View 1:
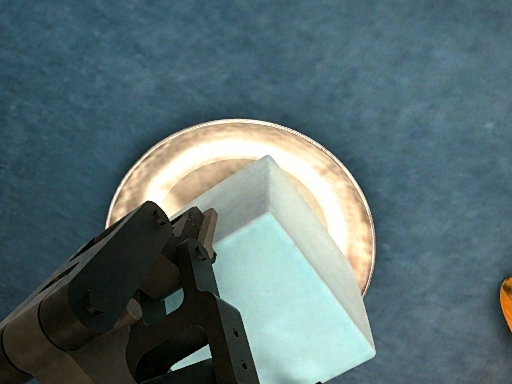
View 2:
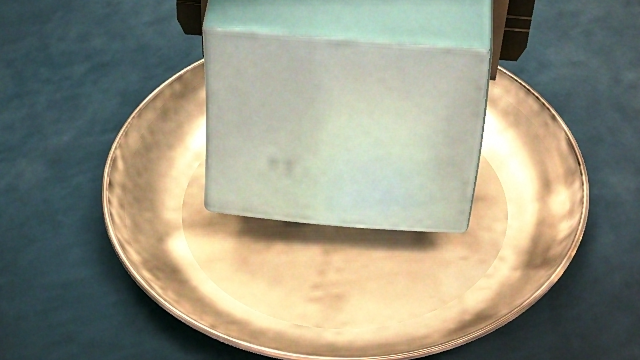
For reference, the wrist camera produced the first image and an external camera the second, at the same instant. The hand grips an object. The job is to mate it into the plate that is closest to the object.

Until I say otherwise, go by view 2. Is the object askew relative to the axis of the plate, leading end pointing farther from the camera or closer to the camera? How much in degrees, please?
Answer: Farther, 2.9°
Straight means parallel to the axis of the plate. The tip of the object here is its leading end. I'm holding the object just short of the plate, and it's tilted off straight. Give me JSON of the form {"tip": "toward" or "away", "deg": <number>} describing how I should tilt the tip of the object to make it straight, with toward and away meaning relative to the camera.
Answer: {"tip": "toward", "deg": 2.9}
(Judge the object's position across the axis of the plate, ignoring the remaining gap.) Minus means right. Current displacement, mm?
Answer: 1.0 mm
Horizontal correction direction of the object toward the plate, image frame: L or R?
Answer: R
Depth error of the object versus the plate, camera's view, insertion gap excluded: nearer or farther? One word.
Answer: farther
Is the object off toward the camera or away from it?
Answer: away
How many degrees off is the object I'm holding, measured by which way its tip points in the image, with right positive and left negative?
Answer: -2.0°
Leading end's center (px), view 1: [252, 246]
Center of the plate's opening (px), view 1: [239, 254]
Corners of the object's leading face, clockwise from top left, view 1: [151, 226], [269, 149], [351, 266], [238, 330]
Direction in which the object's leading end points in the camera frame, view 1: [0.04, -0.35, 0.94]
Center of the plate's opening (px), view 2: [344, 175]
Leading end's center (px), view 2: [341, 139]
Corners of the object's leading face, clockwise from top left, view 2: [230, 49], [470, 67], [466, 239], [199, 218]
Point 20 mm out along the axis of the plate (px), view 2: [344, 122]
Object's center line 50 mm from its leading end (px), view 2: [348, 3]
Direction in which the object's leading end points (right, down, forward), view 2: [-0.03, 0.69, 0.72]
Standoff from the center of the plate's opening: 5.1 mm
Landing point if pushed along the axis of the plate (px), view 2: [341, 152]
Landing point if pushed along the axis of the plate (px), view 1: [252, 242]
